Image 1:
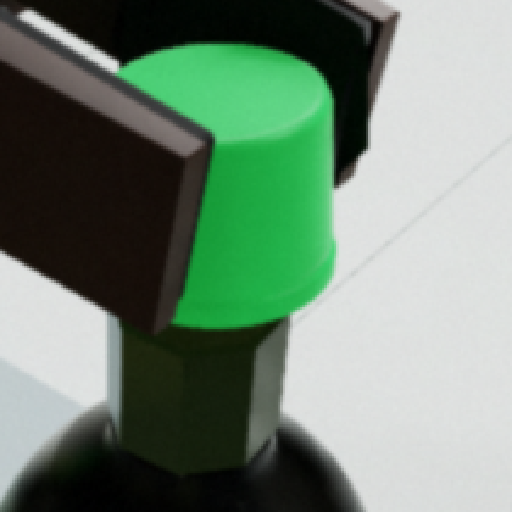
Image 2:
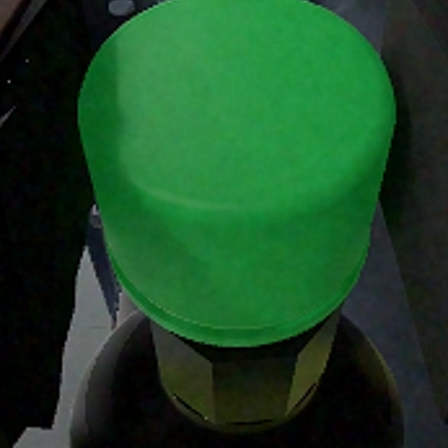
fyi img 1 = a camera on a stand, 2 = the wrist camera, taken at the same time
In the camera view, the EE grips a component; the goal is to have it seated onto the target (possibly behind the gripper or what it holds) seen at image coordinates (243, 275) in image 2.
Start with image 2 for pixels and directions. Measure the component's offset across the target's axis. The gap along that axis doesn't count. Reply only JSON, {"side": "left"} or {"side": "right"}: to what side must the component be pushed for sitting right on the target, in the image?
{"side": "right"}

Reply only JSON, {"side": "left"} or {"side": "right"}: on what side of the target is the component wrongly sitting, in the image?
{"side": "left"}

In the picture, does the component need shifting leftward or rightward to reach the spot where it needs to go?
It needs shifting rightward.

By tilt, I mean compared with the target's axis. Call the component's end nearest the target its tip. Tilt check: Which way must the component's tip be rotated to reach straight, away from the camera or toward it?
The tip must be rotated 7° toward the camera.

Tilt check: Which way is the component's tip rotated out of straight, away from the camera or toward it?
The tip is rotated 7° away from the camera.

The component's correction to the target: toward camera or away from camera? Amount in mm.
Toward camera, 2.3 mm.

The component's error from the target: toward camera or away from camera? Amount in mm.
Away from camera, 2.3 mm.
